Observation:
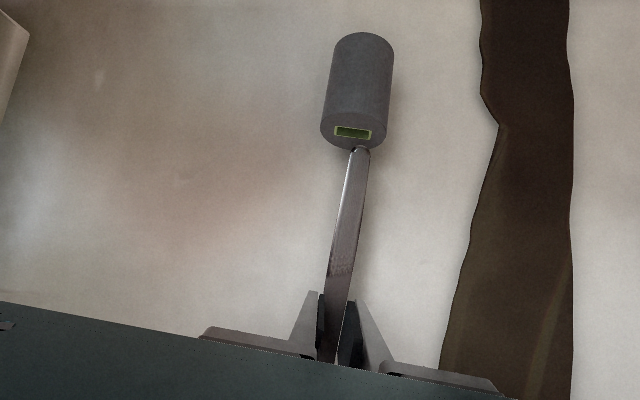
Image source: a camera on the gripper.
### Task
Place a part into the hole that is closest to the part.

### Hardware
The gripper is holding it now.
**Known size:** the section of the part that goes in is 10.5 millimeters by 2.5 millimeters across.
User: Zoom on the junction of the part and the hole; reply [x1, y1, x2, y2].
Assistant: [310, 90, 440, 220]
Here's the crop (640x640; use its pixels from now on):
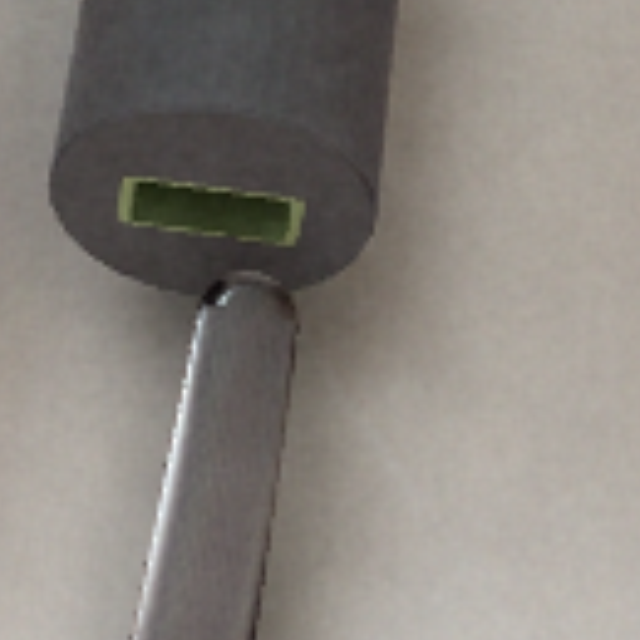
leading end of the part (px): (255,271)
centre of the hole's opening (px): (210,211)
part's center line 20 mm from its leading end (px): (223,471)
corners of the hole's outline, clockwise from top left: (132,179), (294,201), (285,242), (128,221)
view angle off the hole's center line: 56°
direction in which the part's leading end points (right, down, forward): [0.17, -0.95, 0.26]
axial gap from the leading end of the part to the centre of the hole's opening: 1 mm
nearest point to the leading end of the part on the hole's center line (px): (208,223)
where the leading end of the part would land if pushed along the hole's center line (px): (256,259)
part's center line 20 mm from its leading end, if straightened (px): (230,459)
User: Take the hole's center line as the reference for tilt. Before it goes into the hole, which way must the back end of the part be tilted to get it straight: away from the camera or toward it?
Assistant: The back end must be tilted 9° toward the camera.
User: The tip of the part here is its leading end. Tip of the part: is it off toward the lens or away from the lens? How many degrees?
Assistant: Toward the lens, 9°
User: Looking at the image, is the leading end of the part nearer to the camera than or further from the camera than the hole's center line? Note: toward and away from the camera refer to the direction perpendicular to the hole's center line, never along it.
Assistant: further
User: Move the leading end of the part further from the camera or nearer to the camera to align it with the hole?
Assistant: nearer
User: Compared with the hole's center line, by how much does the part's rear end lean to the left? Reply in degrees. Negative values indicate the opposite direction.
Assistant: 1
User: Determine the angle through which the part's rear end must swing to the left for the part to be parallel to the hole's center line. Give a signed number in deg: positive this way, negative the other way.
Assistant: -1
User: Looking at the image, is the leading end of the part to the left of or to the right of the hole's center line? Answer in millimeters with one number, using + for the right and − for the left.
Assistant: 5
